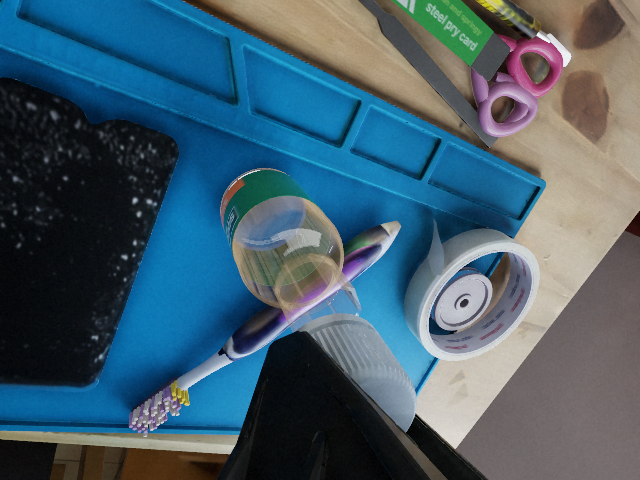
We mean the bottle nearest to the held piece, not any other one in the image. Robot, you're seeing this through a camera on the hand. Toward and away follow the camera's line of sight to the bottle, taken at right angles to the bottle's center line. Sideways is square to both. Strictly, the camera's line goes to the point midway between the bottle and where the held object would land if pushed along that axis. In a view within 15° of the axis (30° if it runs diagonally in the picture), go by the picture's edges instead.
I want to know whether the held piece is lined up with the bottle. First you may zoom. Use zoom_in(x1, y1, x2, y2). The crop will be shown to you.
zoom_in(180, 260, 390, 470)
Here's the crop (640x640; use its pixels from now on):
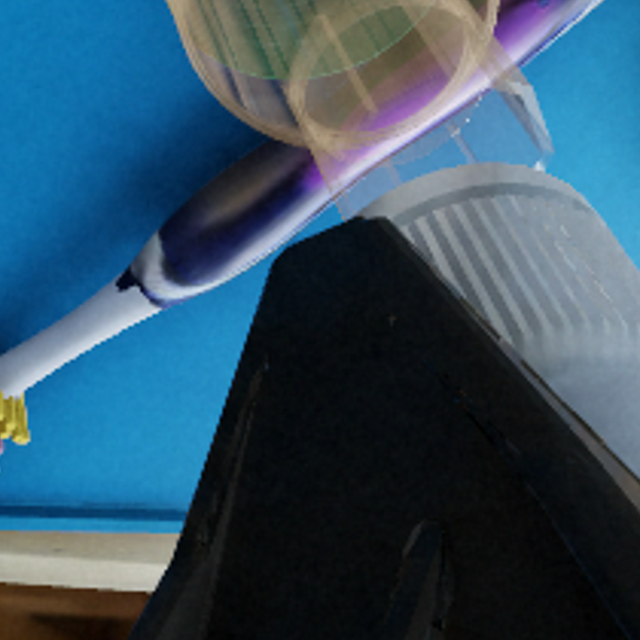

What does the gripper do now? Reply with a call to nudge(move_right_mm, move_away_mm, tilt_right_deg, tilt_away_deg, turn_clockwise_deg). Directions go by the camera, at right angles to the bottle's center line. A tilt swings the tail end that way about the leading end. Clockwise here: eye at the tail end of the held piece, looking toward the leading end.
nudge(5.8, 5.2, 0, 3, 0)
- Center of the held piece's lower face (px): (454, 306)
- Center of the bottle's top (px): (445, 169)
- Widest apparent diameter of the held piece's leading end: 343 px
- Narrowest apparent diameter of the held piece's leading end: 248 px
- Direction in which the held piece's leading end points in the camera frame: [-0.31, -0.41, 0.86]
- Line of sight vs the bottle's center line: 43°
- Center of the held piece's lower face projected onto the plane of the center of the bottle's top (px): (380, 164)
